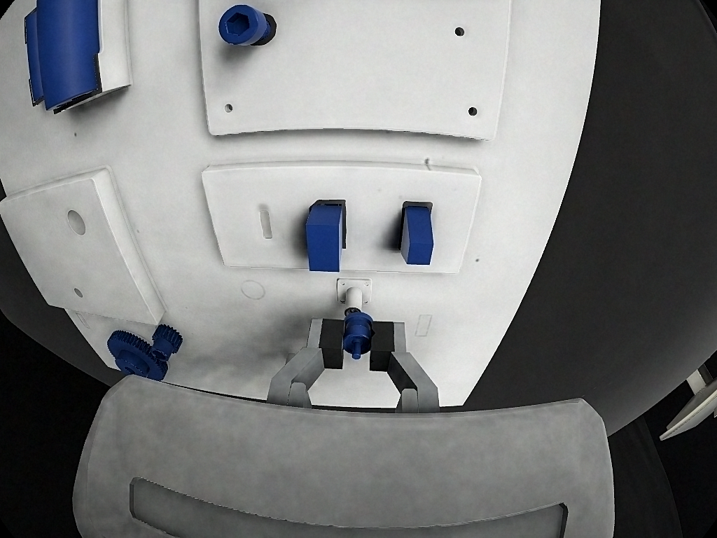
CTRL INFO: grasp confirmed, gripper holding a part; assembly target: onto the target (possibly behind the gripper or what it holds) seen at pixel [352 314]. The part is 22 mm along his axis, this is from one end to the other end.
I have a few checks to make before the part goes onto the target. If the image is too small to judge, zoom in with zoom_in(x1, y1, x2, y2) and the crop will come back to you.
zoom_in(300, 280, 400, 380)
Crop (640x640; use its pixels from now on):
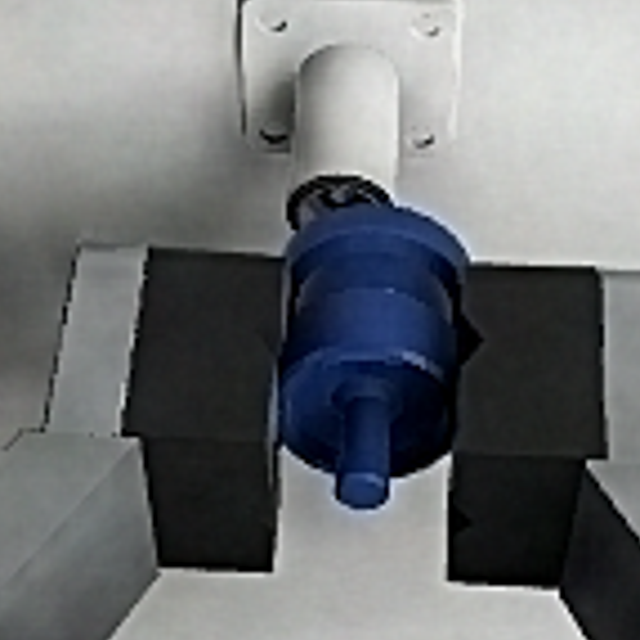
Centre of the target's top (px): (340, 217)
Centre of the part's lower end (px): (375, 275)
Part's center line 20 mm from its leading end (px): (362, 471)
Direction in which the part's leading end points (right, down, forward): [0.04, -0.51, 0.86]
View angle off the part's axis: 41°
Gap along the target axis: 6 mm
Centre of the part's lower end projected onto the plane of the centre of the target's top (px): (377, 217)
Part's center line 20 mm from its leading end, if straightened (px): (368, 495)

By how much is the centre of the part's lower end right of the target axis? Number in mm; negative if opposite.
3

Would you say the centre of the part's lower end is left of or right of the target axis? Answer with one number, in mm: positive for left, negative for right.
-3

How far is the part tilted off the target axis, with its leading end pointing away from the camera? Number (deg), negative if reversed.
7

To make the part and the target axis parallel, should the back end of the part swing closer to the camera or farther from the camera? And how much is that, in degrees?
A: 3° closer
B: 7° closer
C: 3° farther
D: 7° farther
D

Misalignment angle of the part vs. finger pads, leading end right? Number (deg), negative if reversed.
0

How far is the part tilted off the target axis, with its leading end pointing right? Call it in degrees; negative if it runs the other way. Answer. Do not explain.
1
